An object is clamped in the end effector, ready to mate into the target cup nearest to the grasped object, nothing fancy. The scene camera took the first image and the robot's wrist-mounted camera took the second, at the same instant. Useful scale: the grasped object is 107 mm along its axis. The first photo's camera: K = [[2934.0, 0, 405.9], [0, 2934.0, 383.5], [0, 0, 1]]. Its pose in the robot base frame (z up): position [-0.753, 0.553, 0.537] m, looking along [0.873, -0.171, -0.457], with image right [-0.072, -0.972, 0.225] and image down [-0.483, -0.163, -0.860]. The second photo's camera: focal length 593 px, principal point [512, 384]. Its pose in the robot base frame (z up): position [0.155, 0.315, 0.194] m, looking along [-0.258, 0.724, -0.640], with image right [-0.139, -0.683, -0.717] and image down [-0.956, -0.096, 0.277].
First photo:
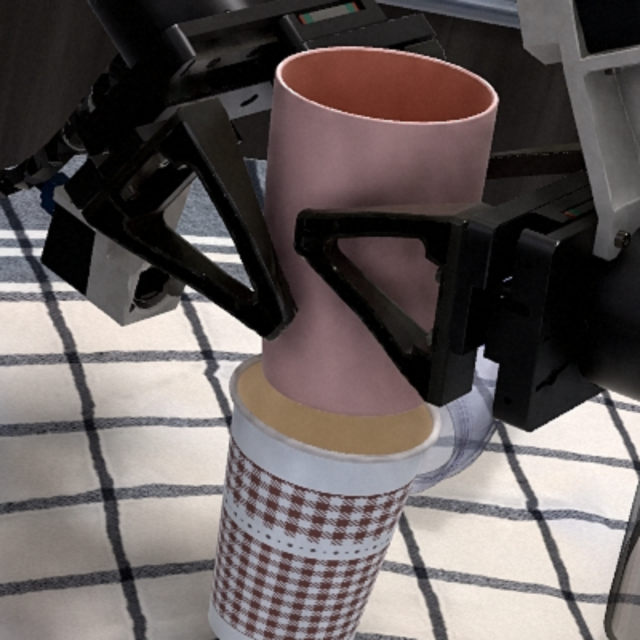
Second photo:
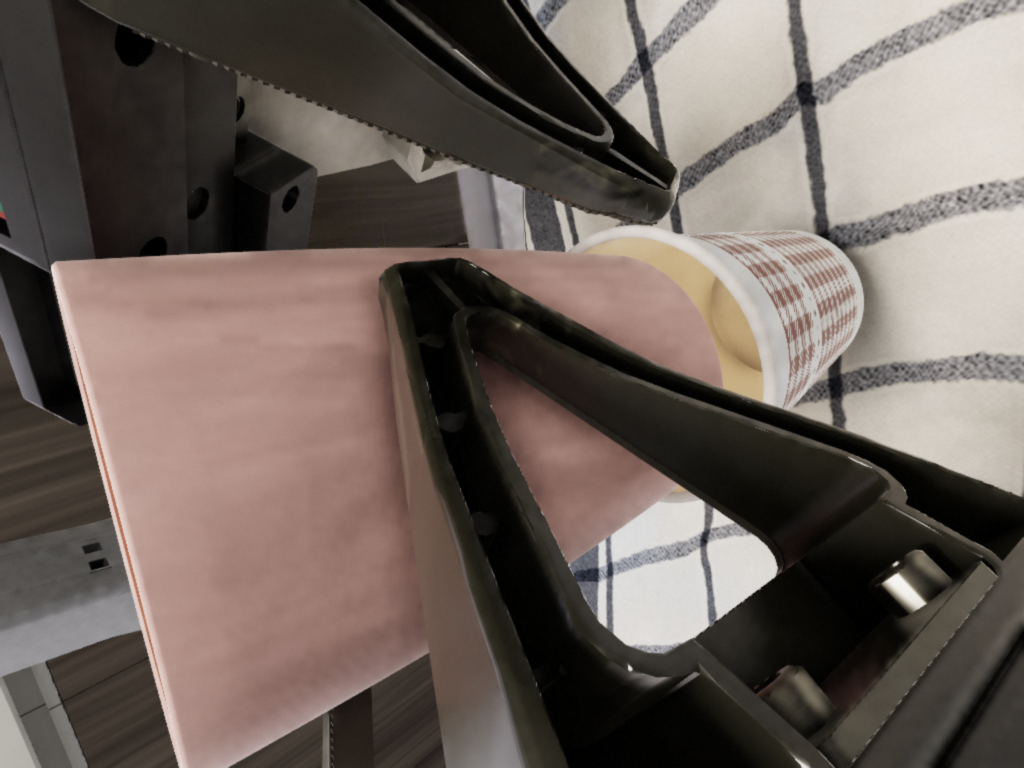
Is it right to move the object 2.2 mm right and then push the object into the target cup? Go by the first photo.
Not yet. That move goes the wrong way. Swing the object's tail end 5.9 degrees right and 2.8 degrees to the near side, pivoting on its leading end. Shift the object 2.2 mm left. Then guide it straight in.
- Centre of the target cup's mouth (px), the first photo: [336, 401]
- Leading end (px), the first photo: [347, 381]
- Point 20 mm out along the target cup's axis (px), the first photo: [349, 350]
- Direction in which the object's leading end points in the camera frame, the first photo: [-0.13, 0.90, 0.41]
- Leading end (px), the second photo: [622, 376]
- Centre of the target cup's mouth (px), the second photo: [632, 372]
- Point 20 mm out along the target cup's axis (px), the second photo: [582, 394]
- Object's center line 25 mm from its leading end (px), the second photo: [546, 397]
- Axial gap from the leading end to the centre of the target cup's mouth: 7.5 mm
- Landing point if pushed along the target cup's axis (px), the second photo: [639, 368]
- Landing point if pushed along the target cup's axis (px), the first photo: [343, 400]
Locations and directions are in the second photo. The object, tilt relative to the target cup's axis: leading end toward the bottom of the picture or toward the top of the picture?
Down
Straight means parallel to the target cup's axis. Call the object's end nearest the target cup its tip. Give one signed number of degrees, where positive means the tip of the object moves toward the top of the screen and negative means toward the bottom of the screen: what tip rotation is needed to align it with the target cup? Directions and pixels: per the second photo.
5.7
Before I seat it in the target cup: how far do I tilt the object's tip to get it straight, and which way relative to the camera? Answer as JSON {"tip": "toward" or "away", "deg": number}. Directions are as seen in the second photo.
{"tip": "away", "deg": 3.3}
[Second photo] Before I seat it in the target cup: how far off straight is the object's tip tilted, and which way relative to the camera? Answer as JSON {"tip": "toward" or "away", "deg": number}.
{"tip": "toward", "deg": 3.3}
